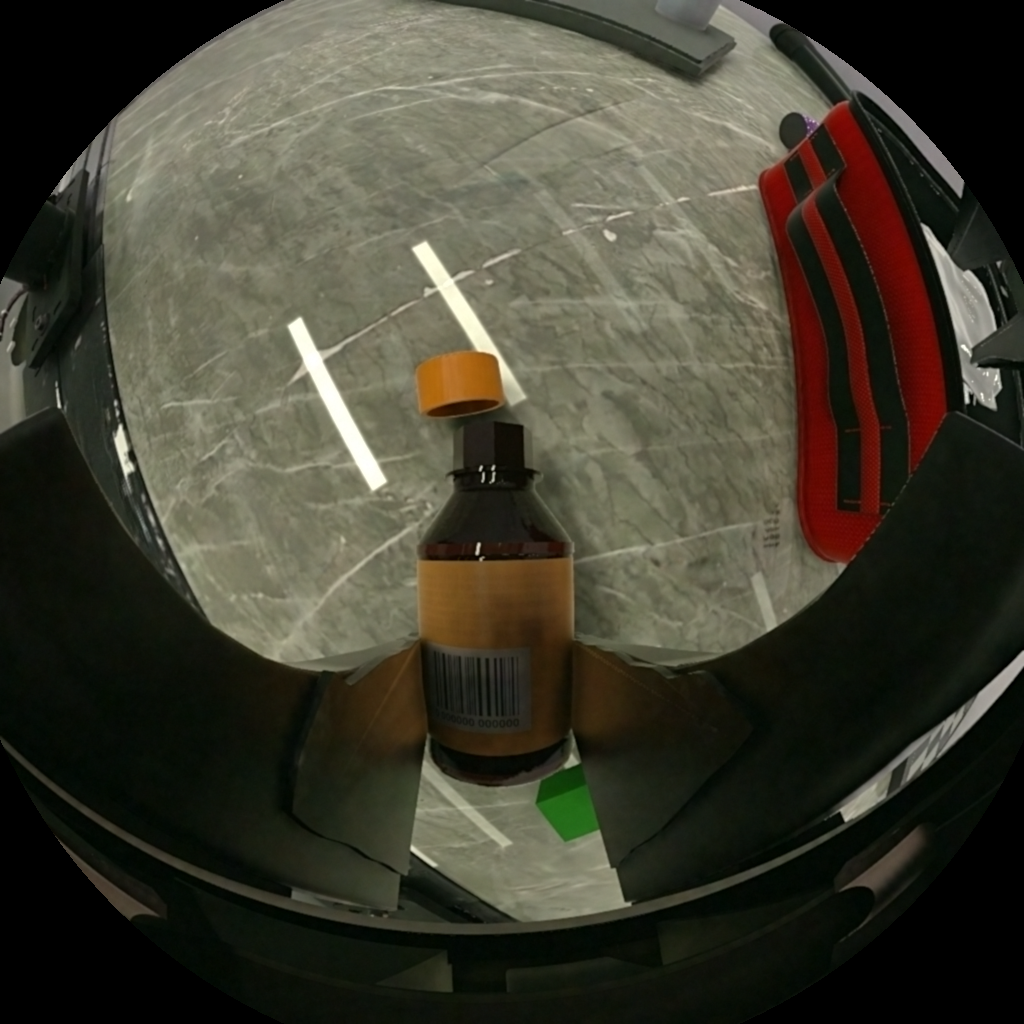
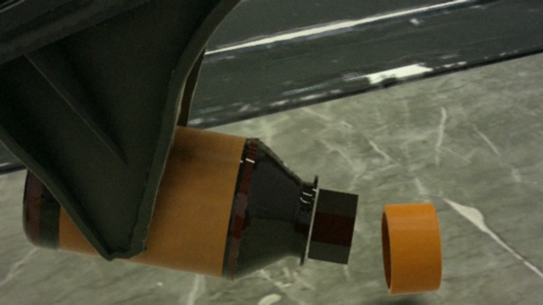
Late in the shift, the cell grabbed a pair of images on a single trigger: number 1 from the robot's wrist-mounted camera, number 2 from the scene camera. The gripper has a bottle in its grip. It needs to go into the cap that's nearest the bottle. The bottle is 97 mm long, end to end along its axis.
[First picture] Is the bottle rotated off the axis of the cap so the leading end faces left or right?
Right
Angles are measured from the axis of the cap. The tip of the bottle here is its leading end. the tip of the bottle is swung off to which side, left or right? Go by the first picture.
right
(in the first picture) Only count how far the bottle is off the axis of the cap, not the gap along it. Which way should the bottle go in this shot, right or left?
It should go left.
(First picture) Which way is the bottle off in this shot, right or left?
It's off to the right.
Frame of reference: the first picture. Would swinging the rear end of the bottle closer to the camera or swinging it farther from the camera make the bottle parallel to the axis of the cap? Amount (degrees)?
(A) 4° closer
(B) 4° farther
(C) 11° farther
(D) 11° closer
C
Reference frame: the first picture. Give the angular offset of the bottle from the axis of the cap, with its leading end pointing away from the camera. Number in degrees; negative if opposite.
11
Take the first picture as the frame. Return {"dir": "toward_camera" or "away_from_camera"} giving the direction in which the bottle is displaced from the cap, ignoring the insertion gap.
{"dir": "toward_camera"}
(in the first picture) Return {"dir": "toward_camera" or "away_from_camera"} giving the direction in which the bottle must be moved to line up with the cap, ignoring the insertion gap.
{"dir": "away_from_camera"}
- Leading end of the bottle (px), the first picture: (492, 432)
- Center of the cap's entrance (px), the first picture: (462, 408)
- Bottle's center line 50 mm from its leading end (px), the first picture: (495, 607)
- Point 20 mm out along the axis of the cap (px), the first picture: (472, 468)
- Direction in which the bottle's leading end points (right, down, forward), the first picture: [-0.02, -0.99, 0.10]
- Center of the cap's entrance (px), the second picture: (386, 250)
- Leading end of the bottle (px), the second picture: (353, 228)
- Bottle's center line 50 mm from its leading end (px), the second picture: (190, 199)
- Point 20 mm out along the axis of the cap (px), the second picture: (322, 254)
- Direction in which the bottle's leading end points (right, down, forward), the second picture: [0.98, 0.17, -0.02]
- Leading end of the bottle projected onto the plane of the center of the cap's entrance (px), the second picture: (389, 226)
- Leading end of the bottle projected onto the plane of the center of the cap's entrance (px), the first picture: (487, 396)
